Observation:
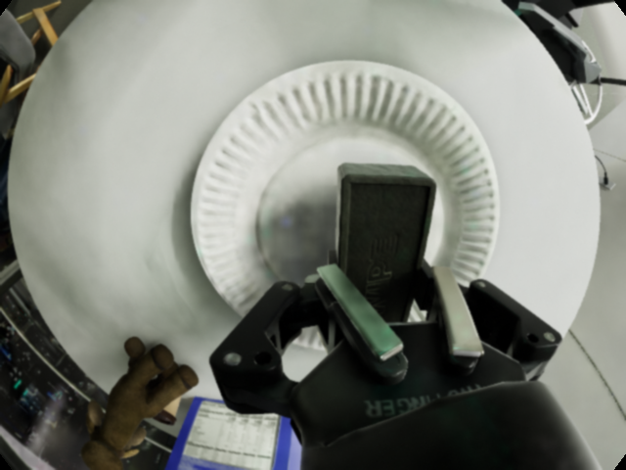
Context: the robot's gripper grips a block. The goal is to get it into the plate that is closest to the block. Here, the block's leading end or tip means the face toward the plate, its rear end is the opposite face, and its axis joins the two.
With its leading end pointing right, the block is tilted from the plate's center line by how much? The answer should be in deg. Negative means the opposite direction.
0
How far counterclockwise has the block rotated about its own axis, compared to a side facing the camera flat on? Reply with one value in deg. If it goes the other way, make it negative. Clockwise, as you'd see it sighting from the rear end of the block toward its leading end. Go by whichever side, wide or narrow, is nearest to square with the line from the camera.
-20
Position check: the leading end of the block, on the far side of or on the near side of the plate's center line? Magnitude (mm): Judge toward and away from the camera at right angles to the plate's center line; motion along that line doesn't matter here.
9.6 mm to the far side
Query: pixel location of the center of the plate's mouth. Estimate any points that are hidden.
[360, 241]
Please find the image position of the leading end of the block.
[371, 256]
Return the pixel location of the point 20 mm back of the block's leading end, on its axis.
[376, 273]
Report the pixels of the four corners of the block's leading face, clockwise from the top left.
[337, 161], [418, 165], [391, 321], [331, 322]
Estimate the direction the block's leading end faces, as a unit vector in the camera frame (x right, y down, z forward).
[0.04, -0.45, 0.89]
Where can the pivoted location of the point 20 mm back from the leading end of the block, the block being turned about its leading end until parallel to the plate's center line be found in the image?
[376, 273]
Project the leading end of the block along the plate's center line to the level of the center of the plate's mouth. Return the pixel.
[369, 251]
